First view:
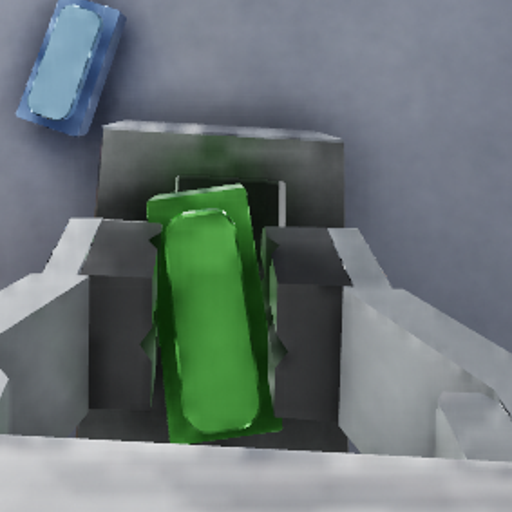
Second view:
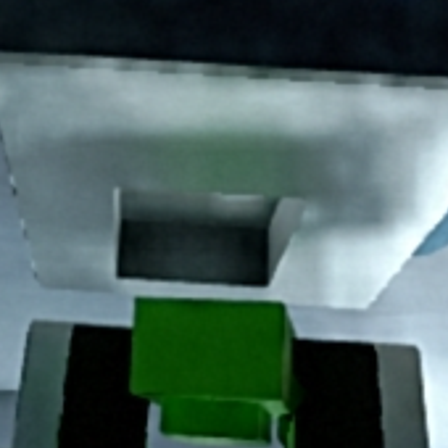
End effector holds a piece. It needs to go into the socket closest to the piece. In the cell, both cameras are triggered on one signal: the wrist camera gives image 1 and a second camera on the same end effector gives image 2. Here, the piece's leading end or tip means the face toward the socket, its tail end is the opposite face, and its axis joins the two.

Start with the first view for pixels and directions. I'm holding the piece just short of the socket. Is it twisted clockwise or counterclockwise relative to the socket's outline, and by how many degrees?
Counterclockwise, 11 degrees.

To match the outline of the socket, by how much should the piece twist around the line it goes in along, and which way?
Clockwise, 11°.

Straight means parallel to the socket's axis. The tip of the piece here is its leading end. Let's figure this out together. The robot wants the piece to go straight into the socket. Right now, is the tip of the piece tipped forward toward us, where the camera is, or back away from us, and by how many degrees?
Back away from us, 6 degrees.

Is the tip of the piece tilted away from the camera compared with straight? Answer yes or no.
yes

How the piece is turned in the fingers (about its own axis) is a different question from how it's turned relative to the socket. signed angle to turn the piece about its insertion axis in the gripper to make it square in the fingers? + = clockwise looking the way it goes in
+9°

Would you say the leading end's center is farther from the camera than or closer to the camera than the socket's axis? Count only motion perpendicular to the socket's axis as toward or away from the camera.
closer

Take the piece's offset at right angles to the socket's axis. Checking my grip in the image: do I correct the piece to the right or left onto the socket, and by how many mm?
Right, 3.1 mm

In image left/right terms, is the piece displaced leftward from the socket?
Yes
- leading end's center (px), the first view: (210, 291)
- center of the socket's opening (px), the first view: (227, 283)
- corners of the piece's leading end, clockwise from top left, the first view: (151, 195), (242, 183), (276, 399), (173, 414)
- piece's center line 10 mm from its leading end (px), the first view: (210, 308)
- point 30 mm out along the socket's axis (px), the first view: (235, 366)
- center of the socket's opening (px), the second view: (200, 243)
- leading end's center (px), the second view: (223, 319)
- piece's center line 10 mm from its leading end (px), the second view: (220, 405)
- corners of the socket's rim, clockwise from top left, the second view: (114, 186), (309, 199), (268, 288), (115, 278)
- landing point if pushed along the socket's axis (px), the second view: (226, 248)
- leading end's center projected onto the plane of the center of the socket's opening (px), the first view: (209, 274)

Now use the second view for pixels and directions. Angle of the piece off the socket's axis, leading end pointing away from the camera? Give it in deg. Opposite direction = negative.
-6
